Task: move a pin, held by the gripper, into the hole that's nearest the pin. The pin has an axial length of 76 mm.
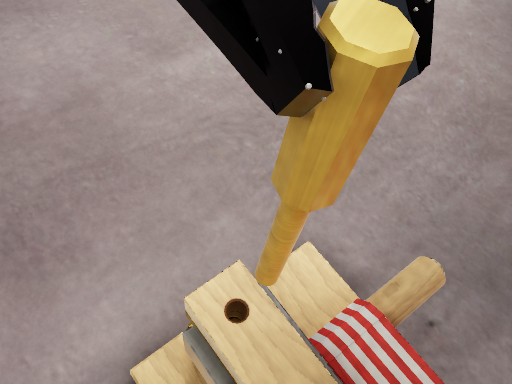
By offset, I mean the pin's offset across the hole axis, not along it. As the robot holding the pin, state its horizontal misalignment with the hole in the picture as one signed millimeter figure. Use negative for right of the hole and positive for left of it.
-5.4 mm

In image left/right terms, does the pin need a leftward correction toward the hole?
Yes

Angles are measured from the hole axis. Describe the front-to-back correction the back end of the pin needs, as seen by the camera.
Leaning toward the camera

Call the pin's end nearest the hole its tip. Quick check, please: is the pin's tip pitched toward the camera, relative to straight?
Yes

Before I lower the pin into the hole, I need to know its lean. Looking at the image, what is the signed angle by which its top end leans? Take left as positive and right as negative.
-2°
